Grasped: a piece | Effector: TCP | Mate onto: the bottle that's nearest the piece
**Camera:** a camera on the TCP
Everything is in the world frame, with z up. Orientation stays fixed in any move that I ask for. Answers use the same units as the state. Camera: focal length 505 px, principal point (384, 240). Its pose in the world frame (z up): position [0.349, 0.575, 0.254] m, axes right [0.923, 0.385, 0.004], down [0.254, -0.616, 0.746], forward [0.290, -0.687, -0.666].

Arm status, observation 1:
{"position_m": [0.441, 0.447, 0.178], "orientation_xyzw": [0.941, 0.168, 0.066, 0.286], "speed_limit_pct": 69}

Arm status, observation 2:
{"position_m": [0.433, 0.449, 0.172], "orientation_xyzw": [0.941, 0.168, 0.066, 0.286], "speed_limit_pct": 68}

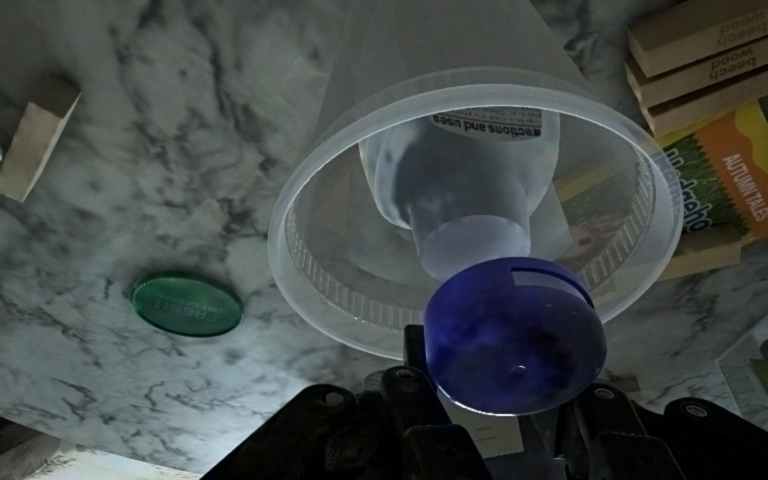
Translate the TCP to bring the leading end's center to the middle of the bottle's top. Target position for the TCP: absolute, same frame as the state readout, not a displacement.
[0.429, 0.446, 0.150]
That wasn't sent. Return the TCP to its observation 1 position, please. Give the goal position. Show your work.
Now at [0.433, 0.449, 0.172]
Move by [0.008, -0.002, 0.006]
x: 0.433 + 0.008 = 0.441
y: 0.449 - 0.002 = 0.447
z: 0.172 + 0.006 = 0.178
=> [0.441, 0.447, 0.178]
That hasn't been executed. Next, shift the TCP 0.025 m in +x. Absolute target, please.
[0.458, 0.449, 0.172]
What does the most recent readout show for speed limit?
68%
